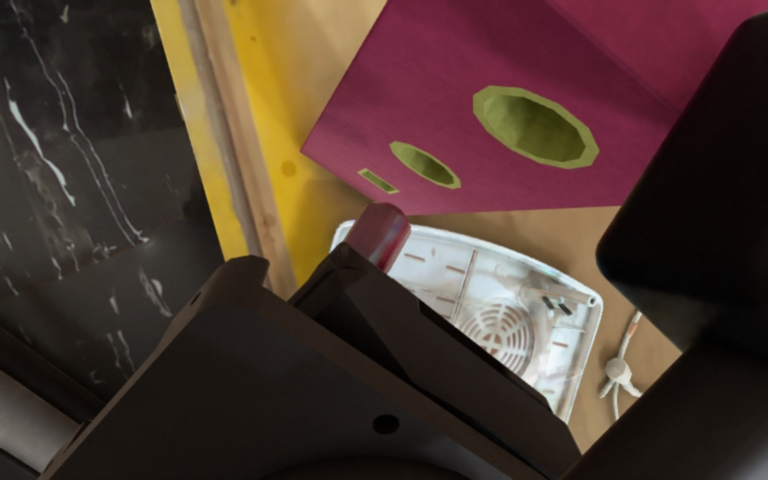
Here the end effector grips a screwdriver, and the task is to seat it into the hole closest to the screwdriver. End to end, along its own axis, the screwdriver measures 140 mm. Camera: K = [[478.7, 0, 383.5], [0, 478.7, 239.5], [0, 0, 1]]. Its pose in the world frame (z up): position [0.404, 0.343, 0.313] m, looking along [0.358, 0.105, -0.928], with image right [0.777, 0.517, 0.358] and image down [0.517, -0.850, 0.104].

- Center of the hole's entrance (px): [424, 166]
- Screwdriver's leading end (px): [392, 211]
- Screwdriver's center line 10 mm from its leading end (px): [380, 231]
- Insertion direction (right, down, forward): [0.52, -0.85, 0.10]
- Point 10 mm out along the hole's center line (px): [411, 187]

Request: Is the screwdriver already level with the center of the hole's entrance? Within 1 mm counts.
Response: No
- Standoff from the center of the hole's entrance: 20.9 mm
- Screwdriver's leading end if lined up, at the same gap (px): [397, 211]
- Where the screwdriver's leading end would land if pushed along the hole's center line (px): [419, 167]

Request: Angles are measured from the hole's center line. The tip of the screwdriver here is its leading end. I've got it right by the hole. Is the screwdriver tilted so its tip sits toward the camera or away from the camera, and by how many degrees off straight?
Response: Tip away from the camera, 16°

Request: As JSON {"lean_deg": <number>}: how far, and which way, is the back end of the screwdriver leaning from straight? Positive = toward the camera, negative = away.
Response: {"lean_deg": 16}

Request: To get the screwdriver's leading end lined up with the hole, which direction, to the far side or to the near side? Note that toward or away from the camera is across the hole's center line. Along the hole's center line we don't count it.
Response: Near side

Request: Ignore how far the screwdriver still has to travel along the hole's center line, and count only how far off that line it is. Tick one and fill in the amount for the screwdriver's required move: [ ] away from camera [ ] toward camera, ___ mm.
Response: Toward camera, 5.5 mm

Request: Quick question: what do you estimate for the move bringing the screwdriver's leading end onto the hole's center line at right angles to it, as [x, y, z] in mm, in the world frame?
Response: [-0.5, 0.0, 5.7]

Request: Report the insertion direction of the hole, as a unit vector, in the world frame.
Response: [0.00, 1.00, 0.00]

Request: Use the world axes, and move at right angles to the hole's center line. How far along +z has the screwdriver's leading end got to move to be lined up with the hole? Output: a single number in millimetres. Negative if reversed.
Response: 5.7

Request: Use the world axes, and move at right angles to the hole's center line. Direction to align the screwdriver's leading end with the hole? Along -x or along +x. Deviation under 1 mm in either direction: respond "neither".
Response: neither

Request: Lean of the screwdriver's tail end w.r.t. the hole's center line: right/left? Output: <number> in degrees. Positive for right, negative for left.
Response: 1
